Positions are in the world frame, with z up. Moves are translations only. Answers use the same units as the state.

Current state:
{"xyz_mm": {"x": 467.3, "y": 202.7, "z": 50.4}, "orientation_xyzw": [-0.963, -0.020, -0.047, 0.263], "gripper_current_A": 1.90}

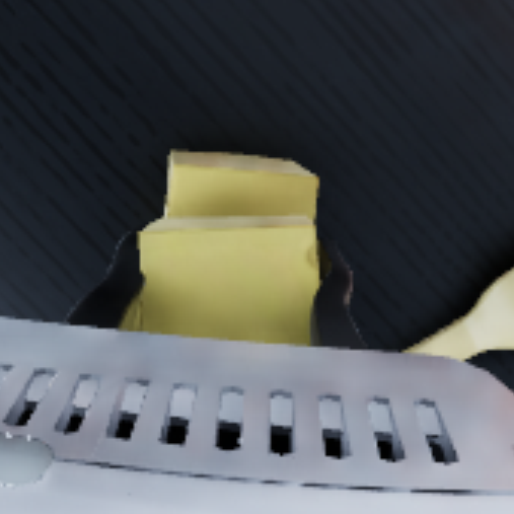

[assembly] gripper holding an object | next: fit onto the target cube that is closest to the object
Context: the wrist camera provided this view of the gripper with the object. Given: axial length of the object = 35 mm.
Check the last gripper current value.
1.90 A

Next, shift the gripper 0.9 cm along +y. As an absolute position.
{"x": 467.3, "y": 211.7, "z": 50.4}
